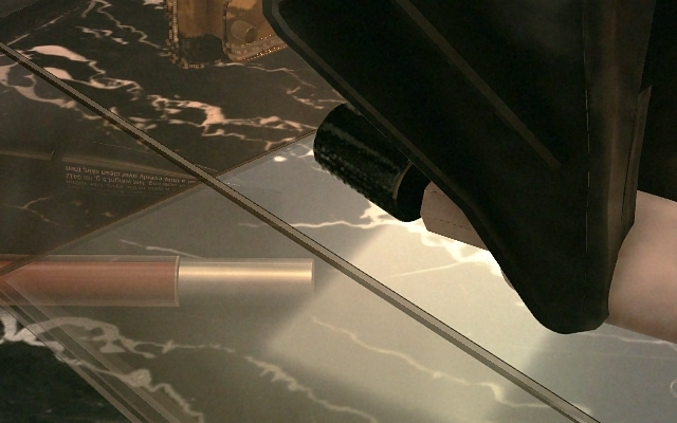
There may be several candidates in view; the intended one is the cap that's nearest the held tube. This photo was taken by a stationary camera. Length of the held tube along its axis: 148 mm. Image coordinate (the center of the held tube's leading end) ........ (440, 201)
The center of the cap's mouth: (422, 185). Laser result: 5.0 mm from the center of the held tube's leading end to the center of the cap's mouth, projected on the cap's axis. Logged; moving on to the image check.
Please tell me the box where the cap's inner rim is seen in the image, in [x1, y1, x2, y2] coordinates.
[396, 152, 446, 216]
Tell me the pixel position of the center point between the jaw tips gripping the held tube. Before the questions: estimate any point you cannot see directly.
(665, 276)
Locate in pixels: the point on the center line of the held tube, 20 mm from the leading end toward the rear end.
(521, 226)
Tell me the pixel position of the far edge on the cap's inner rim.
(439, 195)
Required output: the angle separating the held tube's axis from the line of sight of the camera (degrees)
54 degrees
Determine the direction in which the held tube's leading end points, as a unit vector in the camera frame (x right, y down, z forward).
[-0.73, -0.25, 0.64]
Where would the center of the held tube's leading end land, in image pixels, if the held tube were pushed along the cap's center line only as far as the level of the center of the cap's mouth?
(423, 190)
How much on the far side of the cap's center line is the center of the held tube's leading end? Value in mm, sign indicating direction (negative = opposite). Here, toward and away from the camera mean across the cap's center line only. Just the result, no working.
+1.4
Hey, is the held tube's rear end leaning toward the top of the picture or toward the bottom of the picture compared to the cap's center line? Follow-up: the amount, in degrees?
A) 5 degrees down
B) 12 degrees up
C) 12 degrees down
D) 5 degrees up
B
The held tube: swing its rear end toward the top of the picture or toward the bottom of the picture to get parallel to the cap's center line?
down
